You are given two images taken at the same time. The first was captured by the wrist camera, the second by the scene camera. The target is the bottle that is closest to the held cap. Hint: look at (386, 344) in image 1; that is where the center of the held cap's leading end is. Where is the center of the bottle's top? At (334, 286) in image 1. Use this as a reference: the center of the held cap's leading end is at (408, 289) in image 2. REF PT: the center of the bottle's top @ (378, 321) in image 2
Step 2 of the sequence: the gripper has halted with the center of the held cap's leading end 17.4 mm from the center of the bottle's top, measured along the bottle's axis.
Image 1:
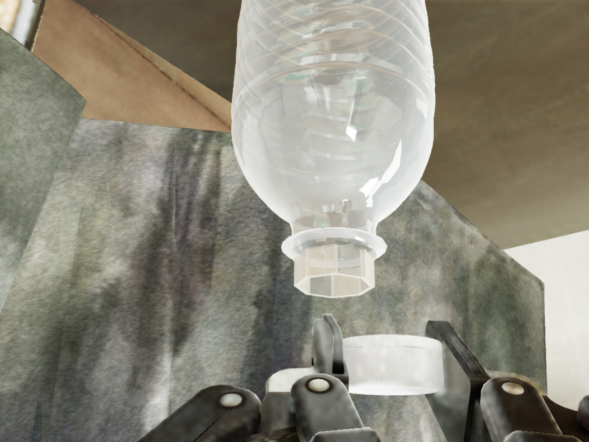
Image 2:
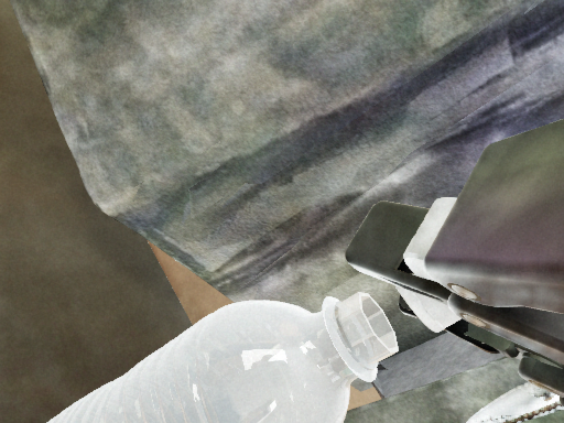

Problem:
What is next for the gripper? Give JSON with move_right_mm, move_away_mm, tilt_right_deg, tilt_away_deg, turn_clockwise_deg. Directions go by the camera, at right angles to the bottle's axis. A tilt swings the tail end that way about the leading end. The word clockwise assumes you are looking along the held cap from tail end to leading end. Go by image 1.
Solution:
{"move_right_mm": -14.1, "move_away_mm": 2.9, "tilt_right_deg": 0, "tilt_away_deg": -3, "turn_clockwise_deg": 0}
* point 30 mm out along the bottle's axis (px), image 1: (335, 393)
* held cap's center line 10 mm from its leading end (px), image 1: (388, 382)
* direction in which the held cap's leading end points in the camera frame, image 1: [0.02, -0.93, 0.37]
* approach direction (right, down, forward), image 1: [0.02, -0.91, 0.42]
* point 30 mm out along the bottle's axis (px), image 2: (458, 276)
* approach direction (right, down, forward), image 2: [-0.76, 0.55, 0.35]
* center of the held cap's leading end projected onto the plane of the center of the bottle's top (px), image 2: (360, 316)
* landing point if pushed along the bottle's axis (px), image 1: (384, 282)
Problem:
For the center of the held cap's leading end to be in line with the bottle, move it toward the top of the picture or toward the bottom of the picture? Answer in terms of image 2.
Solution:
down
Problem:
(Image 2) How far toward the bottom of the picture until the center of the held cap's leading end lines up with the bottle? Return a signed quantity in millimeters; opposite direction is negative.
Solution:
3.9
